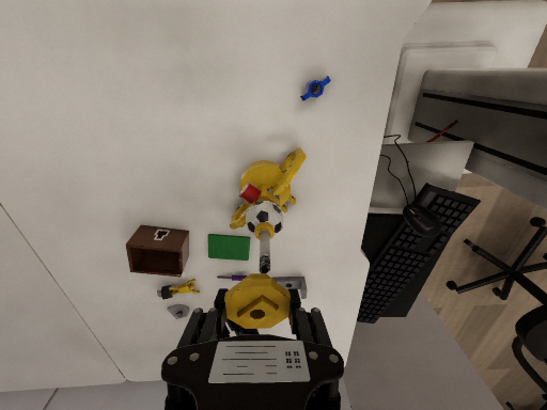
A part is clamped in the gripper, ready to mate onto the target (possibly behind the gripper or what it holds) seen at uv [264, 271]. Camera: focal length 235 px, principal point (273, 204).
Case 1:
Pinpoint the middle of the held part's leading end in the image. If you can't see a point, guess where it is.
(258, 285)

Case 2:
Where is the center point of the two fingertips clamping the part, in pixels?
(258, 300)

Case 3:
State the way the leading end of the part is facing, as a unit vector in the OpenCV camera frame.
[-0.04, -0.49, 0.87]

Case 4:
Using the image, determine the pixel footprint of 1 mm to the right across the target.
1.2

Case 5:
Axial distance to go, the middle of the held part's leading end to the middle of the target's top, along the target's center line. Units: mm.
12.4 mm

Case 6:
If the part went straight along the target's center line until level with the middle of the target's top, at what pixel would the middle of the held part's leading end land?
(258, 274)

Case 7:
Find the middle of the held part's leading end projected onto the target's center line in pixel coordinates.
(264, 283)

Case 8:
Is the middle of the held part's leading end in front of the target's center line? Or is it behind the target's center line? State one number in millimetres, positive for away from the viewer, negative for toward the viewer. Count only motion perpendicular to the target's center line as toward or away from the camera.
3.0

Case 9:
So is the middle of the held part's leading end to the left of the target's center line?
Yes

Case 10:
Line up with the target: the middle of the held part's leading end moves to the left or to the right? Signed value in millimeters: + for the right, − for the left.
5.4

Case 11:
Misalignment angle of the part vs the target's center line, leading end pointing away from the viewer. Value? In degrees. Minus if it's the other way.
1

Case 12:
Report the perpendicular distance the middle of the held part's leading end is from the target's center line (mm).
6.2
